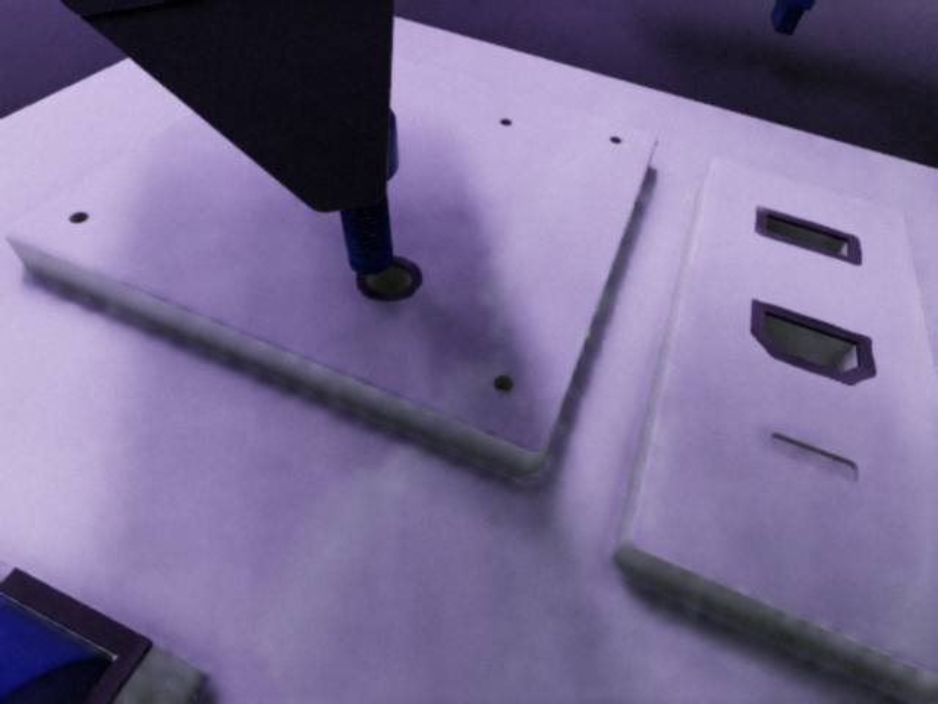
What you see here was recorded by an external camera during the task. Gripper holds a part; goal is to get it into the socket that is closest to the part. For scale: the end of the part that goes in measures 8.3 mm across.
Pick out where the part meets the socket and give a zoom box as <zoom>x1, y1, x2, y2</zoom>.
<zoom>300, 180, 450, 330</zoom>
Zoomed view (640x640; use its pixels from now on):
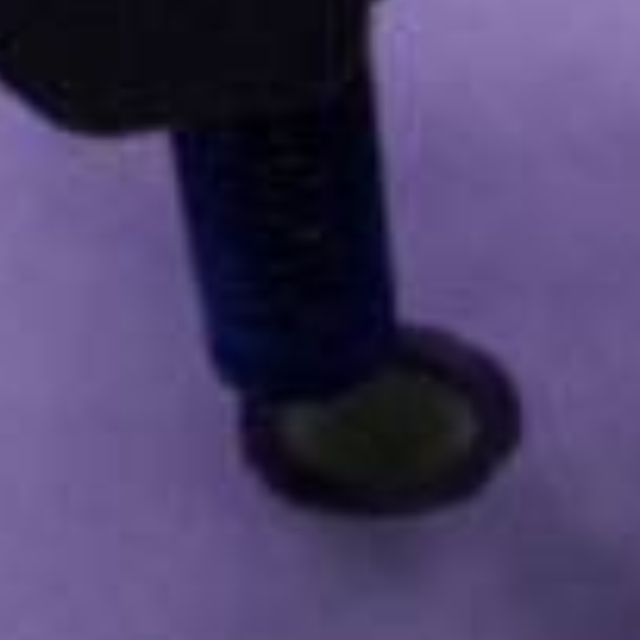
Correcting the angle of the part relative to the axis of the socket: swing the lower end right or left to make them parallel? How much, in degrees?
left, 4°
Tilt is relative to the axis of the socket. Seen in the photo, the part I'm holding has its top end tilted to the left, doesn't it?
Yes
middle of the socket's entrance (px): (379, 415)
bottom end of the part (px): (304, 342)
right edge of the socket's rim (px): (477, 414)
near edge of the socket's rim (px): (382, 485)
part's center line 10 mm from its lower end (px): (278, 159)
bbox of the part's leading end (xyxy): [207, 277, 399, 409]
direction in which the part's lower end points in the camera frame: [-0.04, 0.60, 0.80]
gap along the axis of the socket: 4.3 mm
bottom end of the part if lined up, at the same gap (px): (378, 343)
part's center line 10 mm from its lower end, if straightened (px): (294, 155)
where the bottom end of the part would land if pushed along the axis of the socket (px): (307, 414)
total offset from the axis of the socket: 3.2 mm
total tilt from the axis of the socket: 4°
